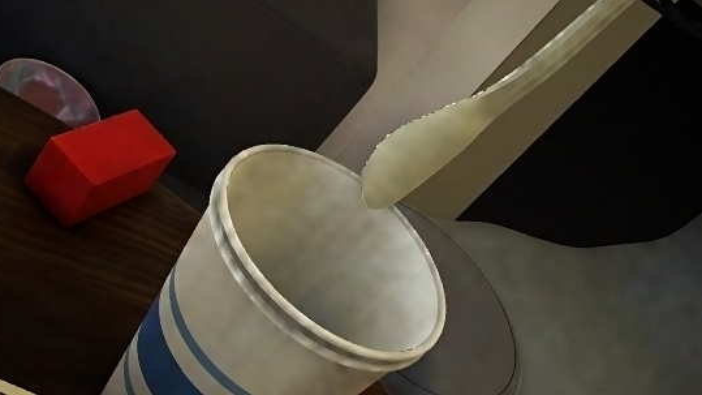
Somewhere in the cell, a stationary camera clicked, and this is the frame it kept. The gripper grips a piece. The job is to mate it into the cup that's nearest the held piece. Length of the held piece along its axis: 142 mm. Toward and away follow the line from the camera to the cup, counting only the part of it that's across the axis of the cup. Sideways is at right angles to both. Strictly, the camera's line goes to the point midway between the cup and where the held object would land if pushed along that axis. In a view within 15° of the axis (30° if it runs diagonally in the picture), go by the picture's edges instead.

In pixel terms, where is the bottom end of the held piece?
(368, 206)

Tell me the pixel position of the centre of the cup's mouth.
(338, 243)

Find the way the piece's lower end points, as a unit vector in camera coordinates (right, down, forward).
[-0.76, 0.62, 0.20]

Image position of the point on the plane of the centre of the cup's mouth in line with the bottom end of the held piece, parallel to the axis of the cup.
(331, 245)

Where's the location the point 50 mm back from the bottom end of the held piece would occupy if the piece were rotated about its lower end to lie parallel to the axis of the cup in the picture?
(472, 93)

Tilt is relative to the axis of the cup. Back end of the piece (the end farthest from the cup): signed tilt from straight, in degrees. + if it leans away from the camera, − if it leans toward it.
20°

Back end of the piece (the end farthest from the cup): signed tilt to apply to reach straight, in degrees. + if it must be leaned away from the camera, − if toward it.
-20°

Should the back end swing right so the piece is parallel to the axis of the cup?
no

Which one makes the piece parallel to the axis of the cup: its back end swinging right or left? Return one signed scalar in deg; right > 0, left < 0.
-8

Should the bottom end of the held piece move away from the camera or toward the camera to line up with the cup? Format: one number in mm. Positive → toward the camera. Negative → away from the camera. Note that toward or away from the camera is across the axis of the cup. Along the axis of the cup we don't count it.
-3.7
